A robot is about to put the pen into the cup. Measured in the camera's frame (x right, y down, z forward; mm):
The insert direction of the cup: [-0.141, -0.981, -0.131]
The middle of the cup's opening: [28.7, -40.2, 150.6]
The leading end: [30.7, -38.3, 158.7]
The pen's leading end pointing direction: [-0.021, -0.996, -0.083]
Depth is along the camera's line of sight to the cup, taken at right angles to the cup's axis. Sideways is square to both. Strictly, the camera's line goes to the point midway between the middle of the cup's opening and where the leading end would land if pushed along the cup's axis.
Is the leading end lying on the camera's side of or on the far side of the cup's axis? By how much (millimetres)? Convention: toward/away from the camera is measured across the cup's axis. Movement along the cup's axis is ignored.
8.0 mm to the far side
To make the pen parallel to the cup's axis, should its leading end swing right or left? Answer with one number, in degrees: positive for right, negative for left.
-6
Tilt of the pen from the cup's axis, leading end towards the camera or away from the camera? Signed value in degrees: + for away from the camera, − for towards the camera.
4
